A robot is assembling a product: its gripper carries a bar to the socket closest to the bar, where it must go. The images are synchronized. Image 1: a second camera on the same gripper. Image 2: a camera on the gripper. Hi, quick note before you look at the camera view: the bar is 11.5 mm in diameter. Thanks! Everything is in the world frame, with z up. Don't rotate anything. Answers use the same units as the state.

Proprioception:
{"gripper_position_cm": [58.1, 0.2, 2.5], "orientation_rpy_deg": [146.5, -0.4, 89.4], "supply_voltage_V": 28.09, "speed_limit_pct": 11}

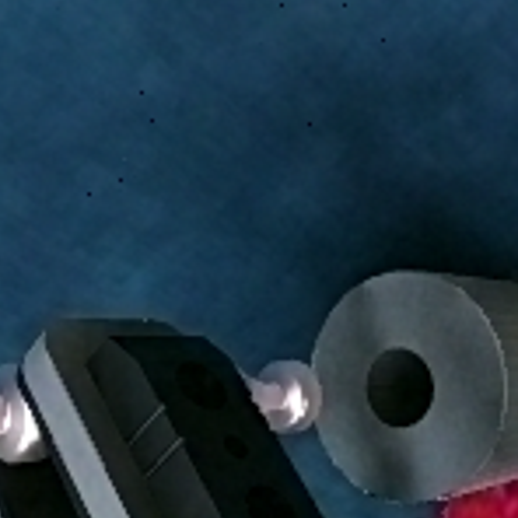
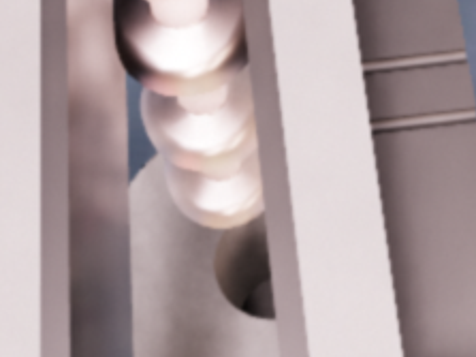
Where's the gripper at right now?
[58.1, 0.2, 2.5]
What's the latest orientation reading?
[146.5, -0.4, 89.4]
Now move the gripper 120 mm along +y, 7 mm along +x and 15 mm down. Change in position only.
[0.7, 12.0, -1.5]
